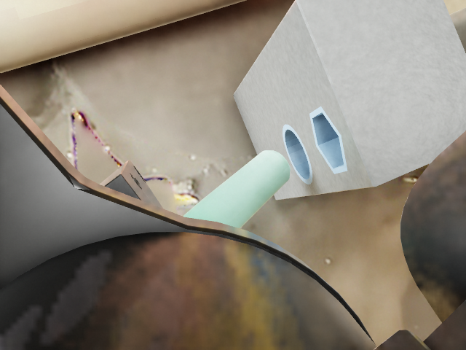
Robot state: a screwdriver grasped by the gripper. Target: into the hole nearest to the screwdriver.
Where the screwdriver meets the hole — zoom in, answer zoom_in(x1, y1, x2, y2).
zoom_in(130, 100, 350, 320)
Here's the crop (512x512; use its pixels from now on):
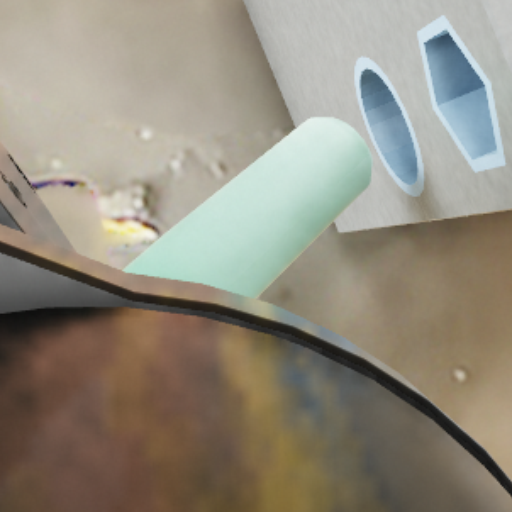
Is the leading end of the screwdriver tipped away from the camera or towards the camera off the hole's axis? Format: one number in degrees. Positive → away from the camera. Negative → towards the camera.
+14.9
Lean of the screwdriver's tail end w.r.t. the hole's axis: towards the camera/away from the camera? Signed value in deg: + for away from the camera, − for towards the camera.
-14.9
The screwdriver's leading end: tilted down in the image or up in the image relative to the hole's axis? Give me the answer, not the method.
up
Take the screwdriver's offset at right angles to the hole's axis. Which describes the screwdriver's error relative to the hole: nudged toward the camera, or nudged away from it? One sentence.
It's nudged toward the camera.
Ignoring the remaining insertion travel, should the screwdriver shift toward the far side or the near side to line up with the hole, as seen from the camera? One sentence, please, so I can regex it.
It should shift toward the far side.
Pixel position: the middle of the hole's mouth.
[388, 127]
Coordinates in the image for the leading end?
[351, 141]
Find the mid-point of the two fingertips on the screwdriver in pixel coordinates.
[63, 385]
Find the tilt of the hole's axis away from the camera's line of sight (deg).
73.5
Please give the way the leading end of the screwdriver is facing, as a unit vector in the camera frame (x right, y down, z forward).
[0.70, -0.59, 0.40]
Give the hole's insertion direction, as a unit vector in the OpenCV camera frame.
[0.91, -0.37, 0.16]
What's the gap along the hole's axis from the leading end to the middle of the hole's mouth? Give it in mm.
8.0 mm
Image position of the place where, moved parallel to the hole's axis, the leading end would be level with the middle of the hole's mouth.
[397, 122]
